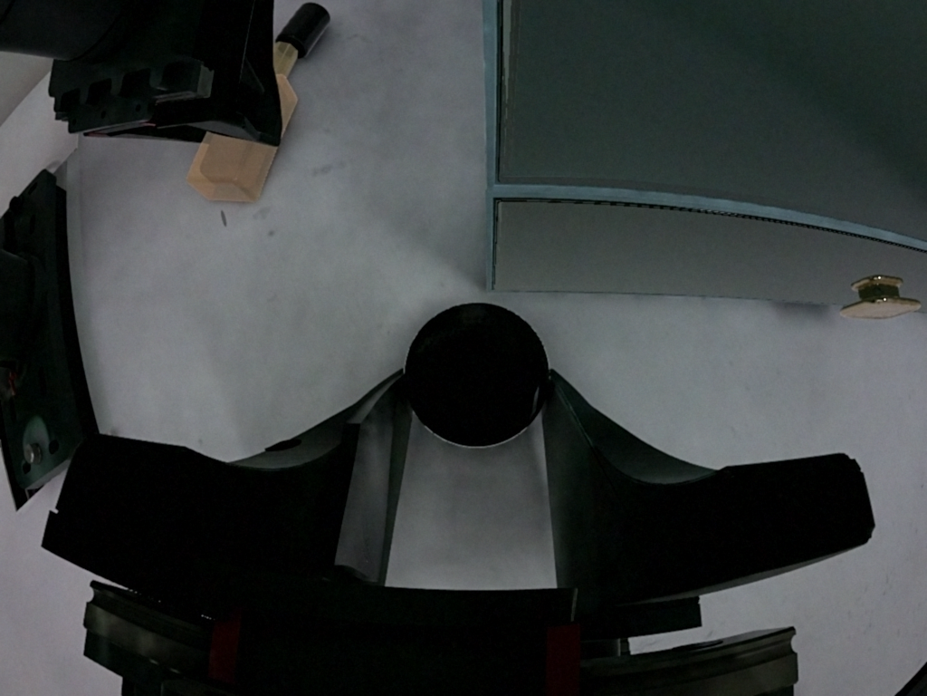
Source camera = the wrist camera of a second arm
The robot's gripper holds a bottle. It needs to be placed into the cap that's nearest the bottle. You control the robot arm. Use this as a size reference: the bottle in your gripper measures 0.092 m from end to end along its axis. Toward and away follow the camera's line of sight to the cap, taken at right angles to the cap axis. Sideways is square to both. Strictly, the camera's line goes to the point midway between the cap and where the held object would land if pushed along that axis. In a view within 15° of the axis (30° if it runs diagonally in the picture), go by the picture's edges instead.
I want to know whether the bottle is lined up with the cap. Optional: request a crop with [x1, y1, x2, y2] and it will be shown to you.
[250, 0, 350, 100]
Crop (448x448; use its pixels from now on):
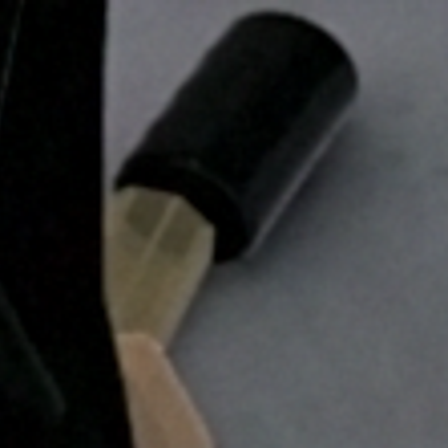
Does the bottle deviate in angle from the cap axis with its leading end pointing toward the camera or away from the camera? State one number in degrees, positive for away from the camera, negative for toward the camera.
+5
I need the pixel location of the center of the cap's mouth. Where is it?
(182, 213)
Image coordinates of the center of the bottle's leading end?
(154, 231)
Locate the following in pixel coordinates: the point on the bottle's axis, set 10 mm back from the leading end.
(124, 286)
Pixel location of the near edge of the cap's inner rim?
(207, 178)
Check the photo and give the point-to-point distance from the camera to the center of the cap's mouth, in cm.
26.9 cm
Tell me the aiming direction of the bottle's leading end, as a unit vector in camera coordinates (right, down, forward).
[0.18, -0.97, 0.14]
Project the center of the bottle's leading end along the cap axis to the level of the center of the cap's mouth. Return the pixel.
(168, 211)
